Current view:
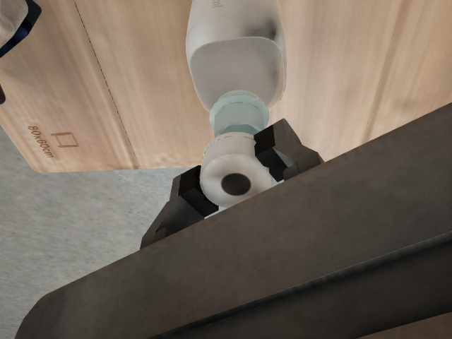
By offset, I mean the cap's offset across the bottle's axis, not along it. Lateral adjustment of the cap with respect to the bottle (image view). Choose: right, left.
Right
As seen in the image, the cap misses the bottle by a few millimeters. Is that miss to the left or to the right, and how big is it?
To the left, 2 mm
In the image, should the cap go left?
No
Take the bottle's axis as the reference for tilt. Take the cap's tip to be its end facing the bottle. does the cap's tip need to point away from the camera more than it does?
no
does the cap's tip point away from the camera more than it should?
yes
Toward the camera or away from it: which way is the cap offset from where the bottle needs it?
Toward
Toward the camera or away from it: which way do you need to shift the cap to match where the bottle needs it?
Away
